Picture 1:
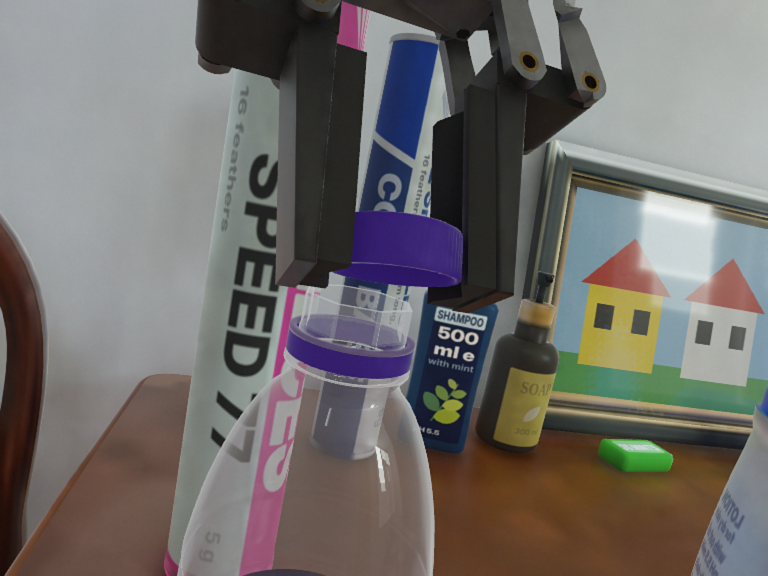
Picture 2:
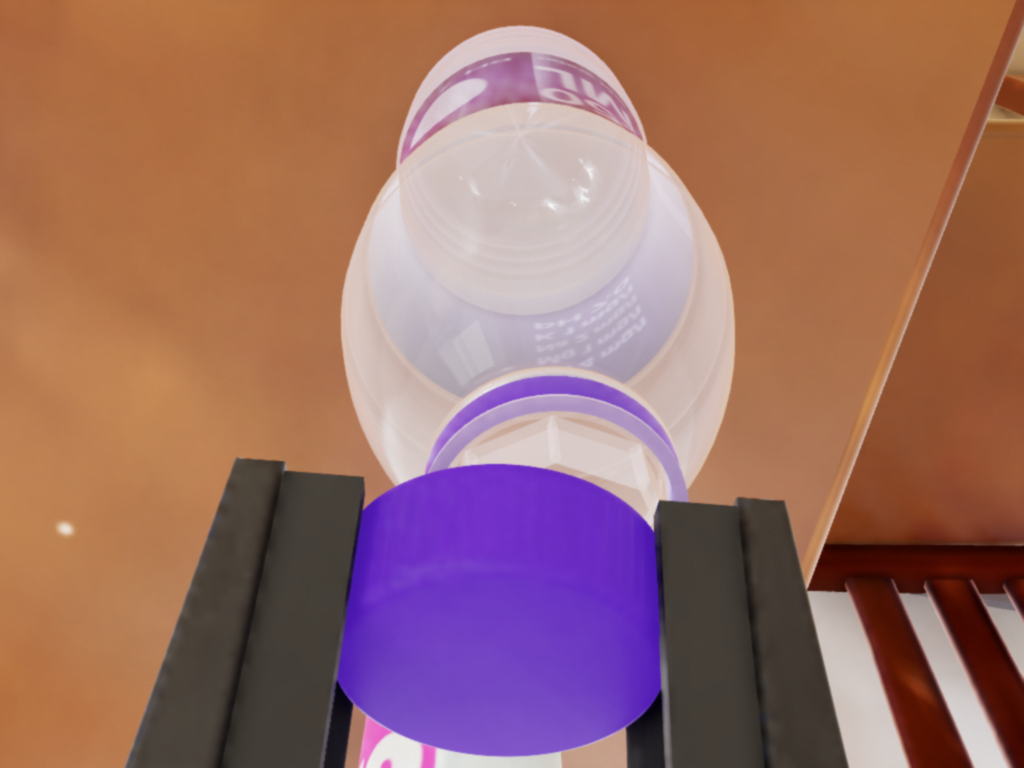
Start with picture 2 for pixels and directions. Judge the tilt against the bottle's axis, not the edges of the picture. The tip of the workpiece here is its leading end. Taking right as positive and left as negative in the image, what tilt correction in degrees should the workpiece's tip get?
-3°
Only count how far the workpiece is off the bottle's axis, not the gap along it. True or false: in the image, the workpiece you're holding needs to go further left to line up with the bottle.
False
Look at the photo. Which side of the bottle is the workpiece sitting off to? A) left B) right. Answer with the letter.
A
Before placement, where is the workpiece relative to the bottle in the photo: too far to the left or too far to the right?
It's too far to the left.
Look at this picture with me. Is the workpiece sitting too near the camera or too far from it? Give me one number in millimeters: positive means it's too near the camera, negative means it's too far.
+3.7 mm
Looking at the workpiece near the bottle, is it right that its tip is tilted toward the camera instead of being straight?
Yes
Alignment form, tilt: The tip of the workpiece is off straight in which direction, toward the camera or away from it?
The tip is off straight by 17° toward the camera.
